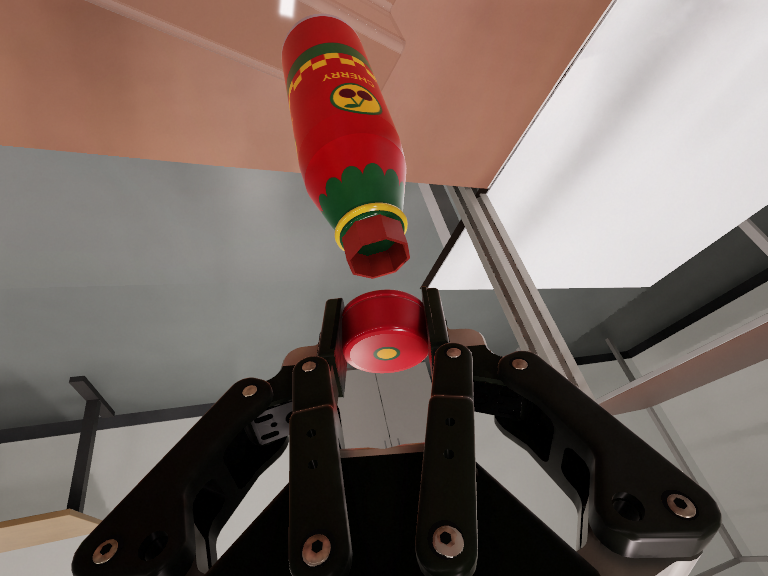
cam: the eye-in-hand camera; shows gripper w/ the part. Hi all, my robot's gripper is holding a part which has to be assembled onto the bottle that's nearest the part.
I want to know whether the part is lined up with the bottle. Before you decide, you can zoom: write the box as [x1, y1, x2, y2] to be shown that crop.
[300, 200, 470, 370]
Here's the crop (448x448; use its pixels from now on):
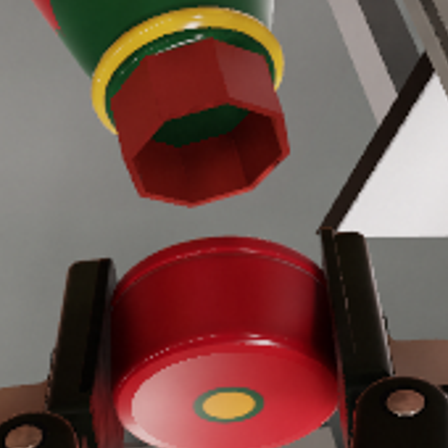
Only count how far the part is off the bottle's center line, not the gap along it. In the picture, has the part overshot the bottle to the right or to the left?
It has overshot to the left.
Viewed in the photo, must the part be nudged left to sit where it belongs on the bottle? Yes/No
No
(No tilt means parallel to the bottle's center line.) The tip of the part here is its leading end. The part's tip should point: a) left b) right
a
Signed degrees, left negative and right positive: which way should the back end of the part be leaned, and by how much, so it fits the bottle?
+8°
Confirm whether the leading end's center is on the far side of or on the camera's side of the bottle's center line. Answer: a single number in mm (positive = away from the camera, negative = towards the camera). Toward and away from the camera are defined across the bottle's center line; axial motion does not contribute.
1.2
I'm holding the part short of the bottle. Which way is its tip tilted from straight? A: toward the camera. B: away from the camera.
B
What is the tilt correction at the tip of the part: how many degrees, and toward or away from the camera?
8° toward the camera
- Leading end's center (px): (221, 302)
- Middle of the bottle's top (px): (209, 156)
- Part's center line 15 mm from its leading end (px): (227, 383)
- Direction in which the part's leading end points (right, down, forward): [-0.06, -0.77, 0.64]
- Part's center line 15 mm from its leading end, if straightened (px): (243, 386)
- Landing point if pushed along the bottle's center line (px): (185, 166)
